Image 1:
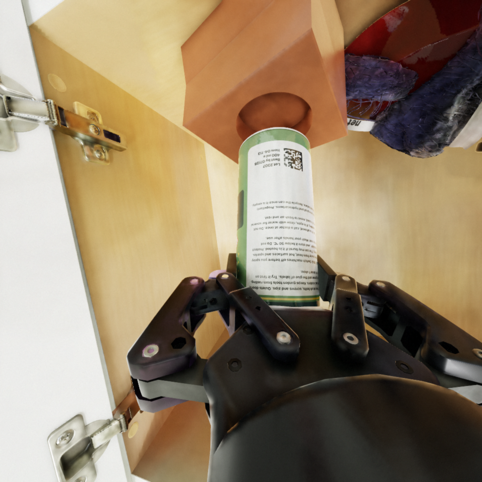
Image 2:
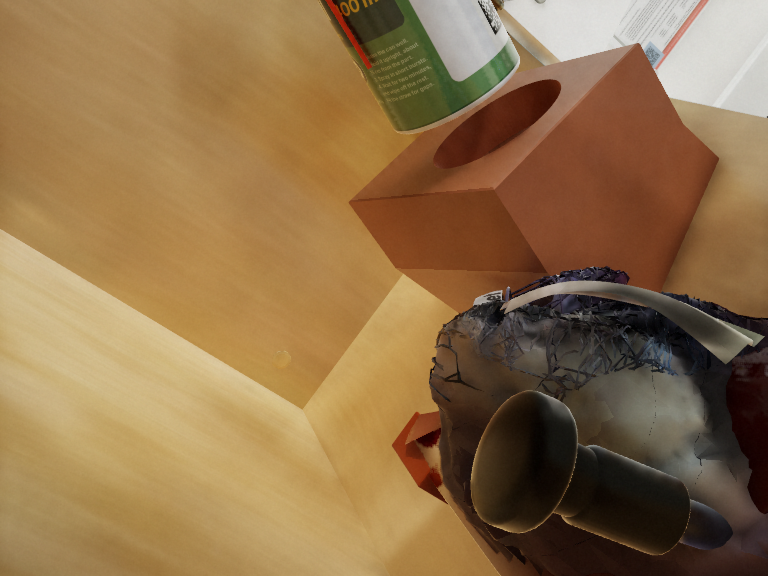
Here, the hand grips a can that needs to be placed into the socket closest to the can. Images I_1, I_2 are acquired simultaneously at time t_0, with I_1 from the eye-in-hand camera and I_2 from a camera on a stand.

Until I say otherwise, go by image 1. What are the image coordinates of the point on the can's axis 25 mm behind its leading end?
(273, 177)
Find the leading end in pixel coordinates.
(273, 152)
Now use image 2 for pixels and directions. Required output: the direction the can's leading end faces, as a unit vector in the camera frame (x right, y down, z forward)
[0.50, 0.77, 0.39]
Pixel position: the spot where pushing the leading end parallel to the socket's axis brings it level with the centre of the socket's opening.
(481, 133)
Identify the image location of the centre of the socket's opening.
(495, 123)
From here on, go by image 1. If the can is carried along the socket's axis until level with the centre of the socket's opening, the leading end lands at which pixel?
(273, 132)
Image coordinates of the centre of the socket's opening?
(273, 126)
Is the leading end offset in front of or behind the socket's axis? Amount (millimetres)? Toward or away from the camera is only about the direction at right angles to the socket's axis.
8.1 mm behind
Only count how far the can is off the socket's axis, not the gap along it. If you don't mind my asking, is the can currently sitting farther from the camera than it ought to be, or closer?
farther
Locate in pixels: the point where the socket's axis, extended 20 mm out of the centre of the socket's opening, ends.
(272, 146)
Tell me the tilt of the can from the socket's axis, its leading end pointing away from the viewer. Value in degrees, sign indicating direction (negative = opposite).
3
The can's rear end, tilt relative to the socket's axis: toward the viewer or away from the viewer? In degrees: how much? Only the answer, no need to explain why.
3° toward
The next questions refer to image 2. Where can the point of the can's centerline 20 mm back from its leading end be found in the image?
(436, 57)
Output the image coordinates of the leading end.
(457, 96)
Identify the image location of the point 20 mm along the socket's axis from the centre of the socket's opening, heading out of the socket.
(472, 87)
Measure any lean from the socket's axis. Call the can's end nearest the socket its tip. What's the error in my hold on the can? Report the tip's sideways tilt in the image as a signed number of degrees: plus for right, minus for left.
-3°
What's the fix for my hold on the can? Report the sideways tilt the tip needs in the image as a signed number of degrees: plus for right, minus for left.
3°
